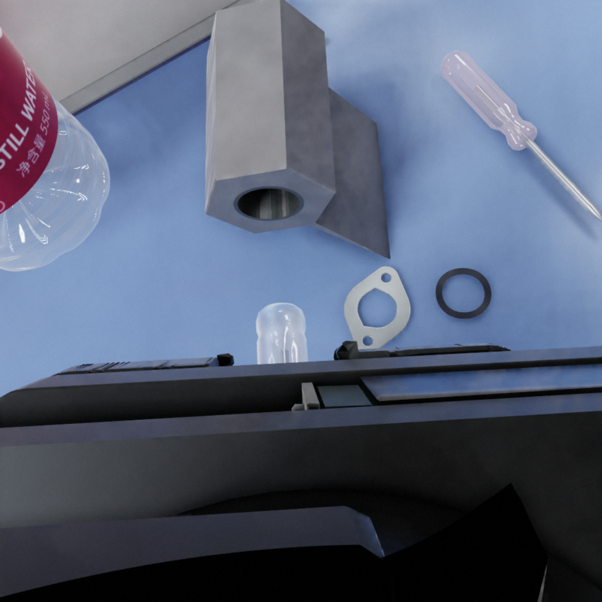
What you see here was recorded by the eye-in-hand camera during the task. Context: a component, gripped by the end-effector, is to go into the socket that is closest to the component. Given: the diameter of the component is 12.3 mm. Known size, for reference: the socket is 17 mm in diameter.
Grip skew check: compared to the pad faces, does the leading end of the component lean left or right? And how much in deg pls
0 degrees
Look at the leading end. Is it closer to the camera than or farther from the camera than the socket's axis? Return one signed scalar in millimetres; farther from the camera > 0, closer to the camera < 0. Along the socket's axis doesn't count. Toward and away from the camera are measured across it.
-3.2
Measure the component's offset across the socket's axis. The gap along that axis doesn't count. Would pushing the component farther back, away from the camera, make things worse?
No
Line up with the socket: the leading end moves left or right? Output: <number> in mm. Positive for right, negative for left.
-2.1
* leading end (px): (280, 305)
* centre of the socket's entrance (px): (268, 204)
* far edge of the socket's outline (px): (269, 219)
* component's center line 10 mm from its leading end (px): (281, 343)
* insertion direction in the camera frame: [-0.04, -0.94, 0.34]
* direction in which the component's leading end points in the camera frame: [-0.06, -0.94, 0.34]
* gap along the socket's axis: 30.6 mm
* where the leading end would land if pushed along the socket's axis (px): (276, 198)
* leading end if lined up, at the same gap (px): (271, 309)
